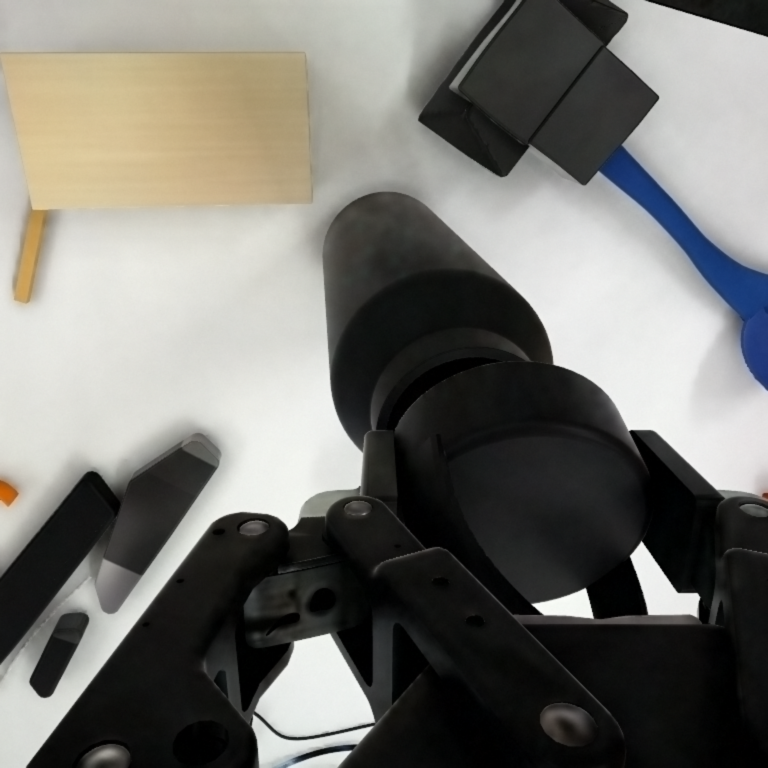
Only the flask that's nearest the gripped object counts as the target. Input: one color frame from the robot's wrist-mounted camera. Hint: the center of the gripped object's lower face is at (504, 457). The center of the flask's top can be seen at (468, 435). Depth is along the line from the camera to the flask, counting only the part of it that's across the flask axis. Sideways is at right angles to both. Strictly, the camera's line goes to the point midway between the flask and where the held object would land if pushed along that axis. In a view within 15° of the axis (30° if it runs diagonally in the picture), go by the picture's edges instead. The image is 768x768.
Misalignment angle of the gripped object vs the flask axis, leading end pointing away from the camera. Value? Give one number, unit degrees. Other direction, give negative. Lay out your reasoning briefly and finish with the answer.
Leading end at (504, 457)
30 mm back along its center line: (527, 549)
If it were straight, that would be at (541, 526)
The difference has a component of 17.6 px away from the camera
At about 3.7 px/mm, that's 17.6 / 3.7 = 4.8 mm
Its rear end leans asin(4.8 / 30) = 9° that way, so its leading end points towards the camera
So: -9
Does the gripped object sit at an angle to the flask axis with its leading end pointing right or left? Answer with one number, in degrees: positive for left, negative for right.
-10
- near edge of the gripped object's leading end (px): (459, 371)
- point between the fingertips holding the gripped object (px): (503, 457)
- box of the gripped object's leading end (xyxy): [387, 359, 624, 537]
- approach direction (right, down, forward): [-0.09, -0.39, 0.92]
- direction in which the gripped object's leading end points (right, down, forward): [-0.01, -0.58, 0.81]
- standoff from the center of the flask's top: 16.3 mm
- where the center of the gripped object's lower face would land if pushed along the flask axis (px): (489, 428)
